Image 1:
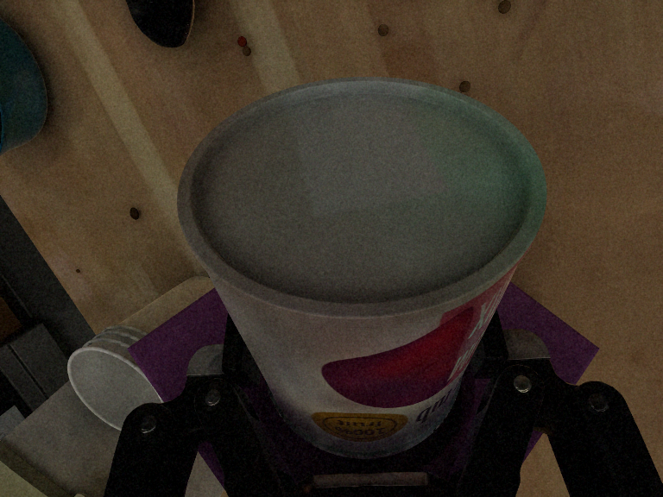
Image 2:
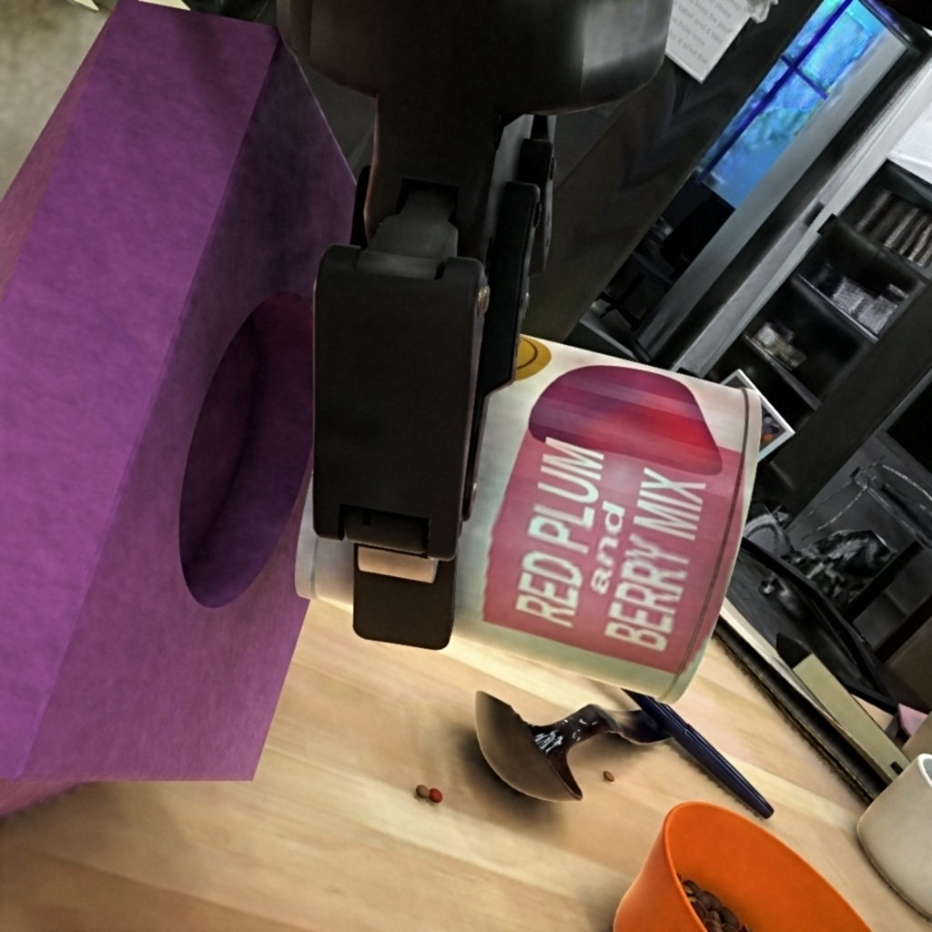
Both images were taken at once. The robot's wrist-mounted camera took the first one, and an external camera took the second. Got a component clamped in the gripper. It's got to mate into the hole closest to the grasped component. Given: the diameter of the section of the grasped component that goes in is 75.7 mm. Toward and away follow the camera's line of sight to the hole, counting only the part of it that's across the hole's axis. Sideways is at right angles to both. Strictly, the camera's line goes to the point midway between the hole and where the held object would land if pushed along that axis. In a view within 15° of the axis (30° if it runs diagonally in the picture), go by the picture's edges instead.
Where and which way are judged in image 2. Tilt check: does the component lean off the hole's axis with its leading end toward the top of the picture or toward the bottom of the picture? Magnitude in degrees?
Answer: 1 degree up
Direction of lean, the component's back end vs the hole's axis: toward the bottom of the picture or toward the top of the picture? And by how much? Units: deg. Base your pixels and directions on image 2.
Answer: 1 degree down
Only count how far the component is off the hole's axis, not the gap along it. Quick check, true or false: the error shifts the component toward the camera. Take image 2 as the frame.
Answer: False
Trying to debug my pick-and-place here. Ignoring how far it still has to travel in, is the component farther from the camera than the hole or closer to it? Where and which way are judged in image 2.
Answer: Farther
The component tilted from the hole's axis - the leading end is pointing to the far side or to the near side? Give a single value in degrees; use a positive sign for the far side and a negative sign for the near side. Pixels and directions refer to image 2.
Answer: -9
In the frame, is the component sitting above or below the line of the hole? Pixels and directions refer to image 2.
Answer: Above
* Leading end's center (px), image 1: (360, 352)
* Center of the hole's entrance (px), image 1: (384, 368)
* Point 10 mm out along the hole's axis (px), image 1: (388, 360)
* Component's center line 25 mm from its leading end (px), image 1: (360, 320)
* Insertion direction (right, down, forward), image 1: [-0.05, 0.57, 0.82]
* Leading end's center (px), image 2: (343, 444)
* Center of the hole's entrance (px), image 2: (257, 451)
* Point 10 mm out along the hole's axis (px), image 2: (296, 461)
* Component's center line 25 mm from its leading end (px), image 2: (442, 472)
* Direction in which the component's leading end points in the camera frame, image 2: [-0.96, -0.26, 0.05]
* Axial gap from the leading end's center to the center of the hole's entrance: 16.9 mm
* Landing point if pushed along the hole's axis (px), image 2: (278, 428)
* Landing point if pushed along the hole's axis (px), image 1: (356, 366)
